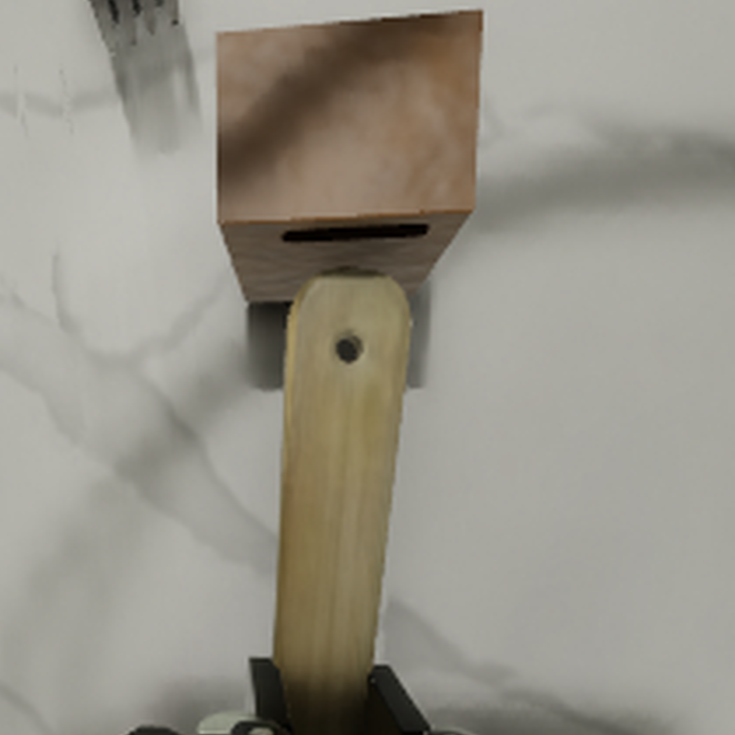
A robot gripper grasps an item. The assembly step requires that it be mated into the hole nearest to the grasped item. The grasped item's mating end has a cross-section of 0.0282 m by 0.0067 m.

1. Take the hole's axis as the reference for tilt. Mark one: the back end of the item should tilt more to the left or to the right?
right

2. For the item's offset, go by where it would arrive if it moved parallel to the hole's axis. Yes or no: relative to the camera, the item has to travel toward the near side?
Yes

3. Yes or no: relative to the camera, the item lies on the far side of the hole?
Yes
